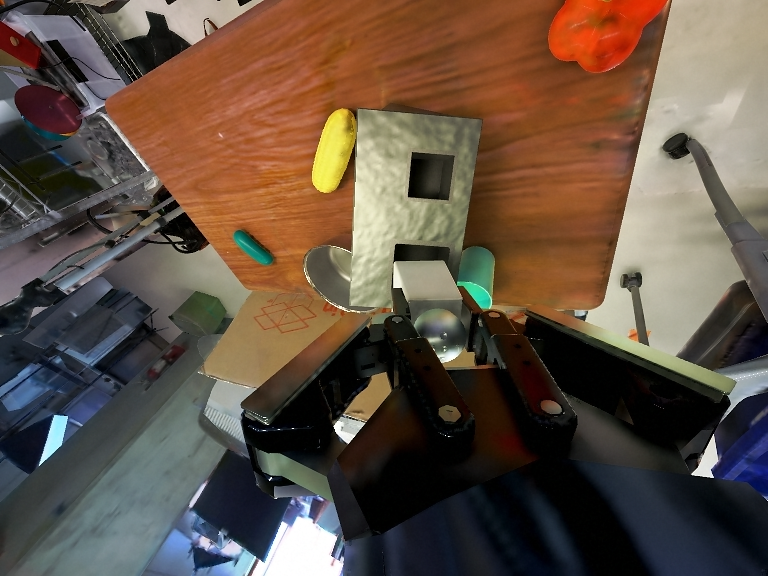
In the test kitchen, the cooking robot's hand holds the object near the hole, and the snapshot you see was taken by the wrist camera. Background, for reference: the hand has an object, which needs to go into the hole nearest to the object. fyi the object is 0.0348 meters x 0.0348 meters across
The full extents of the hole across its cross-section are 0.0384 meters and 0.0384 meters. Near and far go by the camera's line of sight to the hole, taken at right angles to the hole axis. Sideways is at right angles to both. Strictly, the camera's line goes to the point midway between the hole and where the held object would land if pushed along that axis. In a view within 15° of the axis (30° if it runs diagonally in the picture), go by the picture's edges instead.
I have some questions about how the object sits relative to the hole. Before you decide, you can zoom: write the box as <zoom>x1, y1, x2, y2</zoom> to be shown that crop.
<zoom>310, 200, 500, 390</zoom>
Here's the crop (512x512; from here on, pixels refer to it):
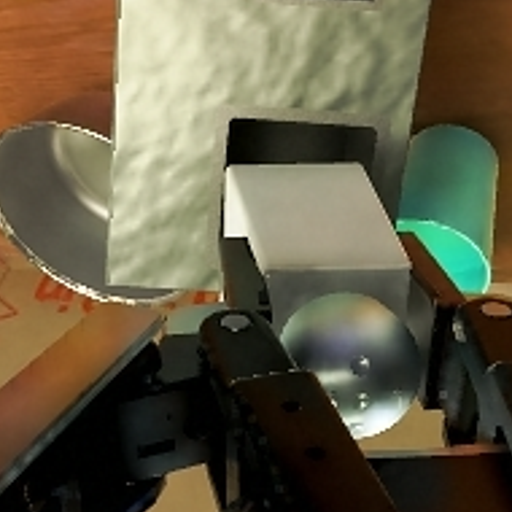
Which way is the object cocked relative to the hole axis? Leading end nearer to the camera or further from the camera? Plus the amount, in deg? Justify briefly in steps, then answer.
Leading end at (291, 227)
50 mm back along its center line: (328, 319)
If it were straight, that would be at (323, 303)
The difference has a component of 17.8 px further from the camera
At about 4.56 px/mm, that's 17.8 / 4.56 = 3.9 mm
Its rear end leans asin(3.9 / 50) = 4° that way, so its leading end points nearer to the camera
Final answer: Nearer, 4°
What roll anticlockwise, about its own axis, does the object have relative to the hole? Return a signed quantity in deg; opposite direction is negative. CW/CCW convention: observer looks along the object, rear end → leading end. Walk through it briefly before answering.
Across its leading end, its midline runs from (224, 228) to (357, 225)
Matched to the hole, that would run from (224, 223) to (357, 230)
So it's rolled about 5° anticlockwise
Final answer: 5
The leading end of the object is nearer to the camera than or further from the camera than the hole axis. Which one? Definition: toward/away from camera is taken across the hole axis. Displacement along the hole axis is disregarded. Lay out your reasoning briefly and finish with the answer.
Leading end at (291, 227), hole at (295, 194)
Gap along the axis ≈ 5.7 mm
Pushed straight in, it lands at (288, 220)
Its miss has a component of 21.1 px further from the camera
Scale that way ≈ 3.59 px/mm
Offset = 21.1 / 3.59 = 5.9 mm
Final answer: Further
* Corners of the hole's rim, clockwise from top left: (229, 116), (378, 127), (357, 267), (217, 258)
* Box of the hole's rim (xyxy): [217, 116, 378, 267]
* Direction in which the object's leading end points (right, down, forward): [-0.04, -0.38, 0.92]
